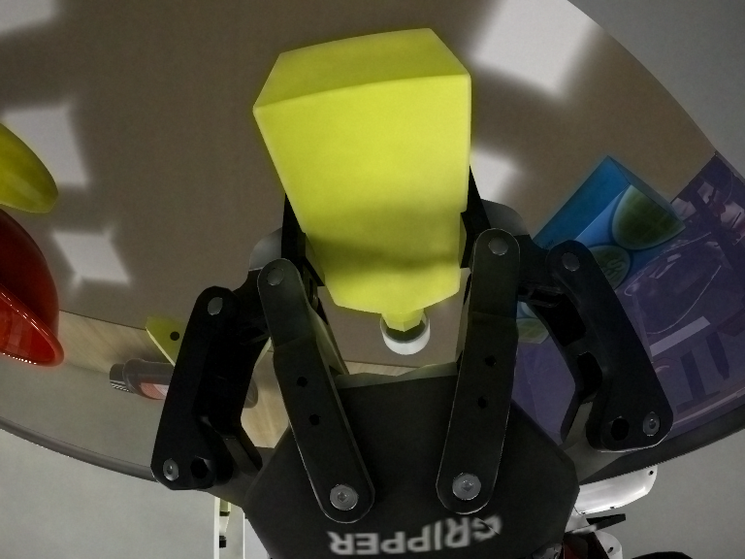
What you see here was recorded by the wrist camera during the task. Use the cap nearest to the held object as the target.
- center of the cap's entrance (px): (404, 321)
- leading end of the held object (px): (402, 312)
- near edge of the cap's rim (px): (408, 341)
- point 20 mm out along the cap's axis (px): (401, 302)
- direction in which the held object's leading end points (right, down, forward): [0.15, 0.57, 0.81]
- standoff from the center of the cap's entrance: 6.7 mm
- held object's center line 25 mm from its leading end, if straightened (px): (397, 286)
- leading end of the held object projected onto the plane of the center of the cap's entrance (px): (403, 319)
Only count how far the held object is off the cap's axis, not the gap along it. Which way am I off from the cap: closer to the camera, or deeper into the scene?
Deeper into the scene.
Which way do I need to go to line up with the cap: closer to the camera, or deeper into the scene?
Closer to the camera.
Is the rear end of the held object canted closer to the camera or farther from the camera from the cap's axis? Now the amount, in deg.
0.2° closer
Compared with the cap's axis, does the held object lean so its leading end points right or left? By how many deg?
0.9° left
